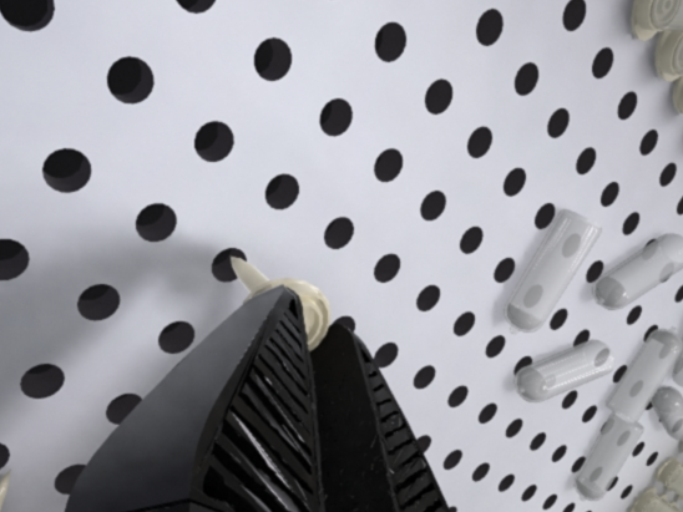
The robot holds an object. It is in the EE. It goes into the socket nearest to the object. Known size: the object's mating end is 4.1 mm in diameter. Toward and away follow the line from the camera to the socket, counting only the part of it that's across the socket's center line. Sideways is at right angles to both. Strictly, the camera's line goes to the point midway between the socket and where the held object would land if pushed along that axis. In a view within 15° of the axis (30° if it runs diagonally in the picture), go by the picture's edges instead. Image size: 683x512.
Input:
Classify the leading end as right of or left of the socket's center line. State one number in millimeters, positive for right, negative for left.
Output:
+2
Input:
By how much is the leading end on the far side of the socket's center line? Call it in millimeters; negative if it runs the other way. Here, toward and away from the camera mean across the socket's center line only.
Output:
-2
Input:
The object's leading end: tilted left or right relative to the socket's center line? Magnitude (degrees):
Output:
left, 1°
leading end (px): [230, 256]
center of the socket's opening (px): [229, 265]
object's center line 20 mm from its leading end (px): [262, 289]
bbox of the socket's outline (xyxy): [211, 247, 246, 282]
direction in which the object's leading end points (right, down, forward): [-0.47, -0.37, 0.80]
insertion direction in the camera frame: [-0.46, -0.37, 0.81]
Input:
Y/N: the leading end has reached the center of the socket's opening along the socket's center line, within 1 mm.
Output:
yes
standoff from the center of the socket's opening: 0 mm
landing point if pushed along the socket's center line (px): [229, 255]
